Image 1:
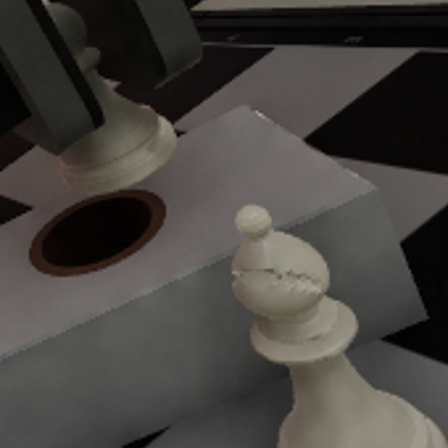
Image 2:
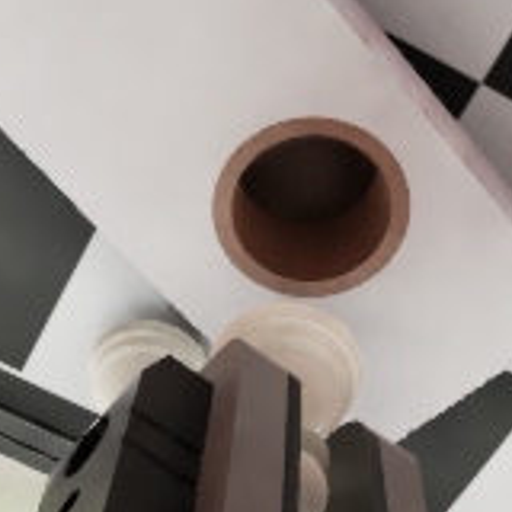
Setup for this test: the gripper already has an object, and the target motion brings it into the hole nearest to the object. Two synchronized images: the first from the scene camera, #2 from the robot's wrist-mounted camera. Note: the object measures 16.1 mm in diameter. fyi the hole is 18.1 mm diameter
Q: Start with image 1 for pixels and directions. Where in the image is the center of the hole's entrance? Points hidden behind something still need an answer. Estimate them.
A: [94, 231]
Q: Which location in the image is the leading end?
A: [121, 163]
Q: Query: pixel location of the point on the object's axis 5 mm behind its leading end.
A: [106, 134]
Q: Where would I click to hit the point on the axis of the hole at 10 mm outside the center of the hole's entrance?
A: [68, 180]
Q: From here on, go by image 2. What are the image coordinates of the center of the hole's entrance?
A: [311, 210]
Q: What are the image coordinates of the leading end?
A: [284, 364]
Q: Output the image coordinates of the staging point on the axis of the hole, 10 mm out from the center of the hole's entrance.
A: [315, 250]
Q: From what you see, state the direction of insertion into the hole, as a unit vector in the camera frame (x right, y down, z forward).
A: [0.05, -0.35, 0.93]
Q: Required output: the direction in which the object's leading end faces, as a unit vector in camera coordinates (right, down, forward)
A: [0.08, -0.35, 0.93]
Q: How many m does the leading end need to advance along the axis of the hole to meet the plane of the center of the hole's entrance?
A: 0.0136 m
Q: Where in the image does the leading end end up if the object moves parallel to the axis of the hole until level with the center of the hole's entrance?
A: [283, 301]
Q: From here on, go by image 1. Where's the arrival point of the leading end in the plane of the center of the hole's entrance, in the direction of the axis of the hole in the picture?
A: [158, 238]
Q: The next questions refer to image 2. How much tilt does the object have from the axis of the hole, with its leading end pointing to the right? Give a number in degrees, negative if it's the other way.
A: 1
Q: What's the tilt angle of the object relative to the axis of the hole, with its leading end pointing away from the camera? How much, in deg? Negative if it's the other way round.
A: 0
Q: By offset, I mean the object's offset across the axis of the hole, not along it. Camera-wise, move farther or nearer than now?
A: Nearer
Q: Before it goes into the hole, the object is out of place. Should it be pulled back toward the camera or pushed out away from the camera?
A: Pulled back
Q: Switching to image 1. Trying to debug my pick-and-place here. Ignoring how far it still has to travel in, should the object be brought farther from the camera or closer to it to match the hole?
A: Farther
